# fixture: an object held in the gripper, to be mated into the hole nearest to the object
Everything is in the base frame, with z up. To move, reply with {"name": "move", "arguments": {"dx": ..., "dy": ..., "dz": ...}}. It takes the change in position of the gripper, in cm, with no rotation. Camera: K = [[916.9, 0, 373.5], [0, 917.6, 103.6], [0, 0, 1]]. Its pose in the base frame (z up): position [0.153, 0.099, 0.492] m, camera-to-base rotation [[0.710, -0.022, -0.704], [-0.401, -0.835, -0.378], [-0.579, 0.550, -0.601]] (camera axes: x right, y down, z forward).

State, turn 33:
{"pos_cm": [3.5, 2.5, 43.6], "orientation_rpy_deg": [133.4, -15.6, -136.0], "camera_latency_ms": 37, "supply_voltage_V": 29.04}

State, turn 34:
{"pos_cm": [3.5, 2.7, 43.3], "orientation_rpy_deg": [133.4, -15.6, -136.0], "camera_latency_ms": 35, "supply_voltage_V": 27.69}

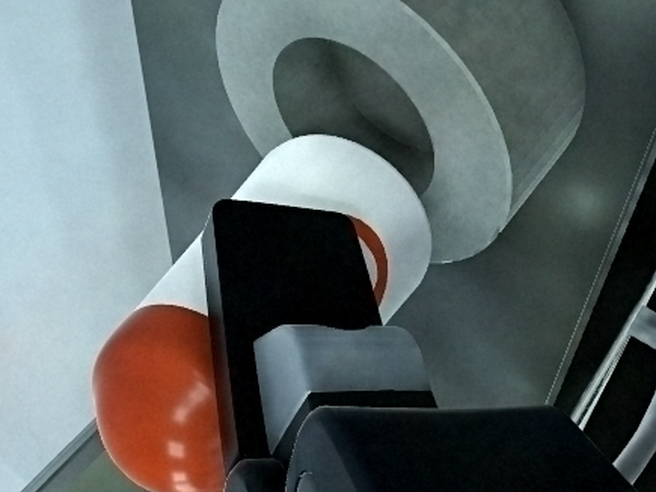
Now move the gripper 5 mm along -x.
{"name": "move", "arguments": {"dx": -0.5, "dy": 0.0, "dz": 0.0}}
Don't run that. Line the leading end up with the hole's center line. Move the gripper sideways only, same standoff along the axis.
{"name": "move", "arguments": {"dx": 0.1, "dy": 1.4, "dz": 0.0}}
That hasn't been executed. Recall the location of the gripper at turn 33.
[3.5, 2.5, 43.6]
